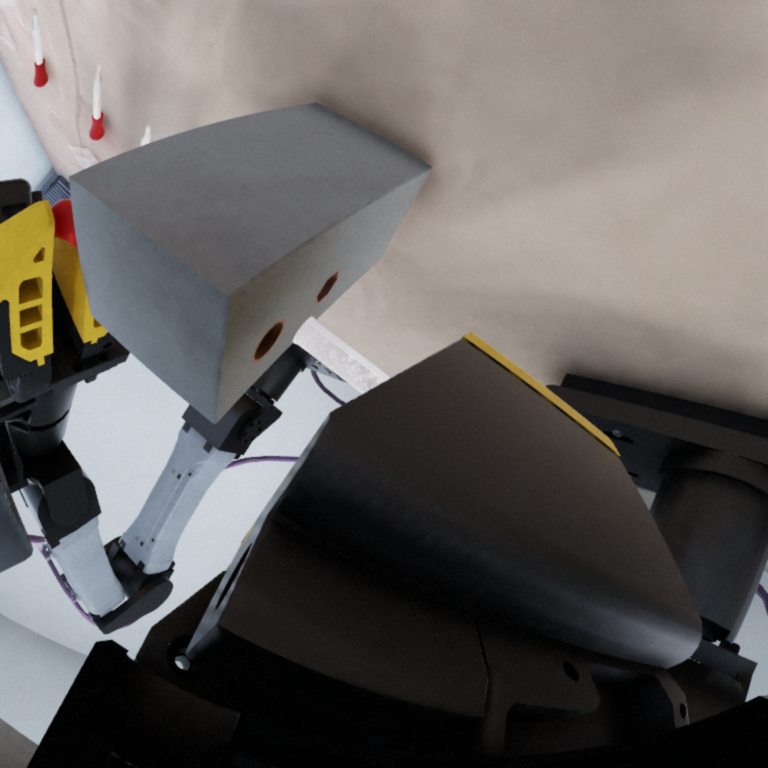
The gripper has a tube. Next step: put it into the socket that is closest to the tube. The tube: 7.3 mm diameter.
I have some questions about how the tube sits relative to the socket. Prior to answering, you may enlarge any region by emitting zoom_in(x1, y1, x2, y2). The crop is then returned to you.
zoom_in(220, 220, 400, 400)
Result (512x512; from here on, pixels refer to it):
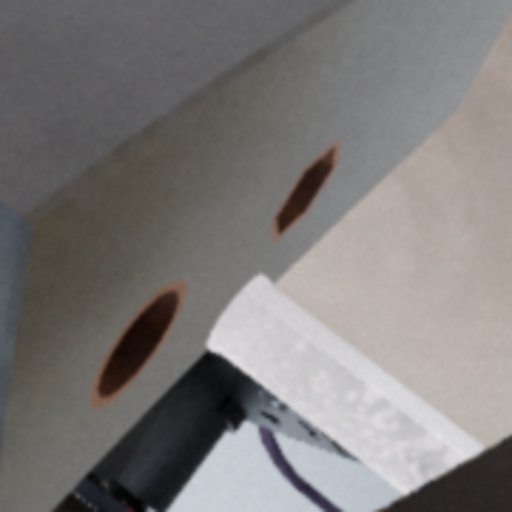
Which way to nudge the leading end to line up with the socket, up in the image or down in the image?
down
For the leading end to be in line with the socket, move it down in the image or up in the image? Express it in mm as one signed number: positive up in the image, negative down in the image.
-6.8
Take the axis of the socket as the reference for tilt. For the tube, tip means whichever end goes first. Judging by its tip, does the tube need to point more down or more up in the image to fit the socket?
down
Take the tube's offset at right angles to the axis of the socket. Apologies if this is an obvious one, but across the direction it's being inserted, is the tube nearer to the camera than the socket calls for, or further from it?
nearer
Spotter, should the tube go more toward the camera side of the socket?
No
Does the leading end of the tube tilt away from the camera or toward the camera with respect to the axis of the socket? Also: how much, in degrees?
1.7° toward
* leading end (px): (235, 311)
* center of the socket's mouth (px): (138, 344)
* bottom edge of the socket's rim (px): (101, 398)
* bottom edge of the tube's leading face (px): (207, 348)
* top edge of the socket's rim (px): (177, 291)
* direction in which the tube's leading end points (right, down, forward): [-0.79, -0.61, -0.07]
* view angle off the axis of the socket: 74.7°
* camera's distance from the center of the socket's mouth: 9.5 cm
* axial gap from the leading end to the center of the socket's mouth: 6.1 mm
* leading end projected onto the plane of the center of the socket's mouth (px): (176, 268)
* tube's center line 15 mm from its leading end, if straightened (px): (387, 420)
